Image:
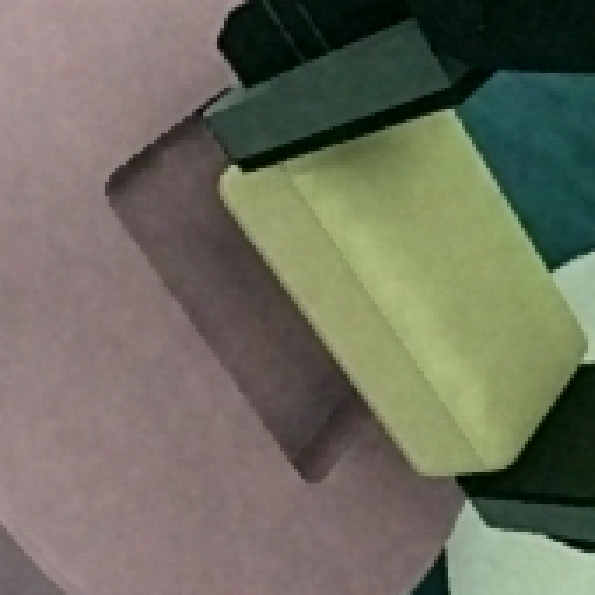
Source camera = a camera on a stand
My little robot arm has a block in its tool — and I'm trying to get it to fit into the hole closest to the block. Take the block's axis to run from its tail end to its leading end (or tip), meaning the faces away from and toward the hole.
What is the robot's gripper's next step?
Swing the block's tail end 4° farther from the camera, pivoting on its leading end. Move the block 2.3 mm up in the image and 1.1 mm closer to the camera. Then push it straight in.
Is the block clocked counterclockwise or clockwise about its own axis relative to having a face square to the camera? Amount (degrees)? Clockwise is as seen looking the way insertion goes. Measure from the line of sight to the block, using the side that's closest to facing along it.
counterclockwise, 26°
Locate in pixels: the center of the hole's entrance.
(275,287)
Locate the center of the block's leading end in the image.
(372,285)
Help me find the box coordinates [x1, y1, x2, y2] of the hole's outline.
[96, 72, 412, 498]
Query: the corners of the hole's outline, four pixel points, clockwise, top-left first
(96,187), (235,72), (412,364), (314,498)
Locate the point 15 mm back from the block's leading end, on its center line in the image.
(466,260)
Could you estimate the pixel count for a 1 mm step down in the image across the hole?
8.2
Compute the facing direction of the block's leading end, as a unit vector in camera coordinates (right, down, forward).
[-0.73, 0.13, 0.67]
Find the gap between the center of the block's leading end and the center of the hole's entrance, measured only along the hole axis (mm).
14.5 mm
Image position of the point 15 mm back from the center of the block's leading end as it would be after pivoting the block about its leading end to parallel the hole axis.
(473,262)
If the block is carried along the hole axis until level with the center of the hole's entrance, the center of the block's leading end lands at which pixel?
(285,304)
